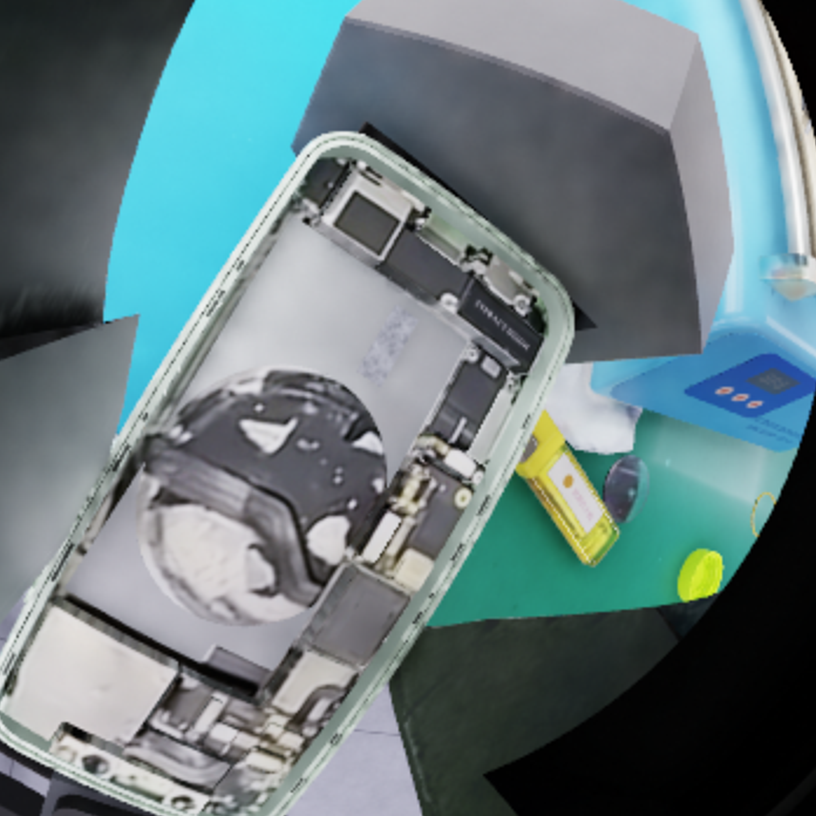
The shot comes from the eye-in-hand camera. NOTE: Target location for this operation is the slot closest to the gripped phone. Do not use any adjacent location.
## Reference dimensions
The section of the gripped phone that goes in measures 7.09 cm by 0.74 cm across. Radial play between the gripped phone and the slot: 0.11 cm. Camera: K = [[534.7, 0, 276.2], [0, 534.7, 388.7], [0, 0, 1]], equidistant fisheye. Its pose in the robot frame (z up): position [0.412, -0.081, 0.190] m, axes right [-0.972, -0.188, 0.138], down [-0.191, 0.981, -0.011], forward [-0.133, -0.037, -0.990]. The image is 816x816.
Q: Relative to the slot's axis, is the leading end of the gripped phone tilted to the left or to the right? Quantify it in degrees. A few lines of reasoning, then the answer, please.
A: Leading end at (466, 214)
50 mm back along its center line: (354, 415)
If it were straight, that would be at (337, 404)
The difference has a component of 20.2 px to the right
At about 5.26 px/mm, that's 20.2 / 5.26 = 3.8 mm
Its rear end leans asin(3.8 / 50) = 4° that way, so its leading end points to the left
Final answer: 4 degrees left
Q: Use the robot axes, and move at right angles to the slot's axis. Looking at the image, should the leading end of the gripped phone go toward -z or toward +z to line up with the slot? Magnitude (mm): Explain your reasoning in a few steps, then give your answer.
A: Move to the right ≈ 5.3 mm, along [-0.88, 0.41, 0.24]
Move away from the viewer ≈ 8.0 mm, along [-0.22, 0.10, -0.97]
z: 5.3 × 0.24 + 8.0 × -0.97 = -6.5 mm
Final answer: 6.5 mm -z
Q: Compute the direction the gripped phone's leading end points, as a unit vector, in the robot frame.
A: [-0.35, -0.94, -0.02]
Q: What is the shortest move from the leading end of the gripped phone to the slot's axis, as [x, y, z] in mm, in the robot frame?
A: [-6.4, 3.0, -6.5]
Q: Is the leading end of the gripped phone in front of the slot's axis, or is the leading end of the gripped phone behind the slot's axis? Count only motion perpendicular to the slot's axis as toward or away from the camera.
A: in front
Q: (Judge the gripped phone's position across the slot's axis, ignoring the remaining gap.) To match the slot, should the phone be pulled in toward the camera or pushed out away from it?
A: Pushed out
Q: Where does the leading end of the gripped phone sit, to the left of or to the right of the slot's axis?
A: left
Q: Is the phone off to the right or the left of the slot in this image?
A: The left
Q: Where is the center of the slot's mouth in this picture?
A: (483, 231)
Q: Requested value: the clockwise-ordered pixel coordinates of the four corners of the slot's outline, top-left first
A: (365, 120), (598, 327), (574, 331), (352, 139)
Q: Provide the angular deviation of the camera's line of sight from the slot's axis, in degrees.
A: 58
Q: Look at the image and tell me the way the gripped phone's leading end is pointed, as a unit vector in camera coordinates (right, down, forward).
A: [0.52, -0.85, 0.10]
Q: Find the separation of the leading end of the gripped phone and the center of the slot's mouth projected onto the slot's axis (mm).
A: 3.9
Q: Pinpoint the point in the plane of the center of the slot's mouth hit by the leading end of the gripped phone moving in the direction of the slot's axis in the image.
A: (474, 202)
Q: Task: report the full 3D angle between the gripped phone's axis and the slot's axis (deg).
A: 4
